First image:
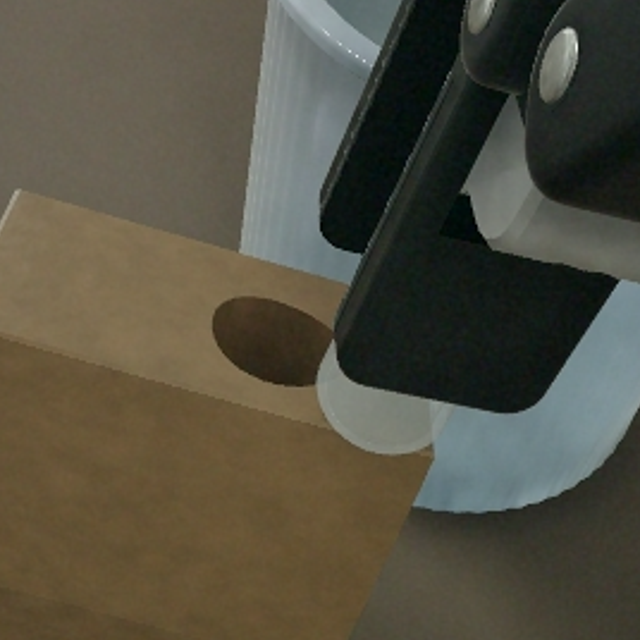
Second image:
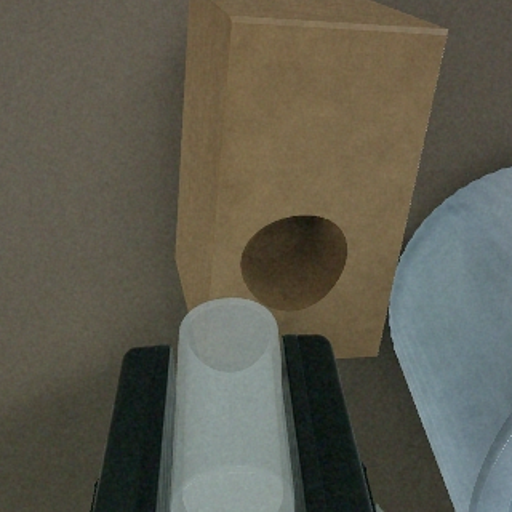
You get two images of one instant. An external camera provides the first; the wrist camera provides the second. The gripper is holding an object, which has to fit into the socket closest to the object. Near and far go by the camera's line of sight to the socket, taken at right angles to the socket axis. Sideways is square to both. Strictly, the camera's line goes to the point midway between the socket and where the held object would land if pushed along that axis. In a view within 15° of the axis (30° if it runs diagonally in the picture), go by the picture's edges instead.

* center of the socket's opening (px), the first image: (278, 340)
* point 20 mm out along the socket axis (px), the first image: (329, 204)
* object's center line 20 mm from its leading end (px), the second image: (231, 426)
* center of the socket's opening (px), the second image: (295, 263)
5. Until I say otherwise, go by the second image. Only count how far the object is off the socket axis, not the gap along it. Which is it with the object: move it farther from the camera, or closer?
Move it closer to the camera, 6.2 mm.
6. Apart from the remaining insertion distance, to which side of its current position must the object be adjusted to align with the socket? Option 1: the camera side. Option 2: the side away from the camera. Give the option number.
1
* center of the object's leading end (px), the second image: (229, 337)
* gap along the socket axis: 0.0026 m
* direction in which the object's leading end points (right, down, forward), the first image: [-0.27, 0.72, 0.64]
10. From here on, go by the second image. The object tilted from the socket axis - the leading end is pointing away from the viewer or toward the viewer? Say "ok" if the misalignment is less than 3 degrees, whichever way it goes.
away
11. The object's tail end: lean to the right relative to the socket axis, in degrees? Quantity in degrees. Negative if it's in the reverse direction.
-9
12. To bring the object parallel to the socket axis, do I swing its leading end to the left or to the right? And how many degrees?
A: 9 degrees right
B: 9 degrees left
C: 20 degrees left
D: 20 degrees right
B
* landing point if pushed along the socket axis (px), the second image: (226, 328)
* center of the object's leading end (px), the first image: (378, 401)
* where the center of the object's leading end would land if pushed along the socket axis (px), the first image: (371, 418)
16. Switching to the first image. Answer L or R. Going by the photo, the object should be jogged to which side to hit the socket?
L
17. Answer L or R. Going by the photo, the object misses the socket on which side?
R
